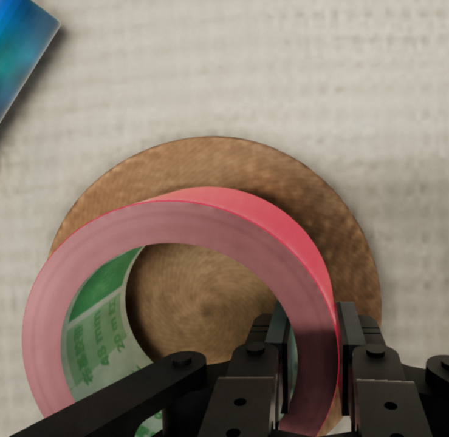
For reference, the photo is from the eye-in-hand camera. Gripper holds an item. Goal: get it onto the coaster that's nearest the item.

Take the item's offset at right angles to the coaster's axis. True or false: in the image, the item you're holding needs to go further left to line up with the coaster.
True
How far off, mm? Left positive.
-5 mm
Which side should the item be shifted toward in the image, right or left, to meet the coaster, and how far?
Left, 5 mm
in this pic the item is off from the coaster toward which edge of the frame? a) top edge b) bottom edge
a
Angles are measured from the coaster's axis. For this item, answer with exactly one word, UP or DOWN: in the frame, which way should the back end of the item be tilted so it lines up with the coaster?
UP
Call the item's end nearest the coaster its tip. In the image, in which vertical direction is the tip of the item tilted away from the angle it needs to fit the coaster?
Up
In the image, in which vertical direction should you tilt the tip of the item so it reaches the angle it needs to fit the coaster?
Down
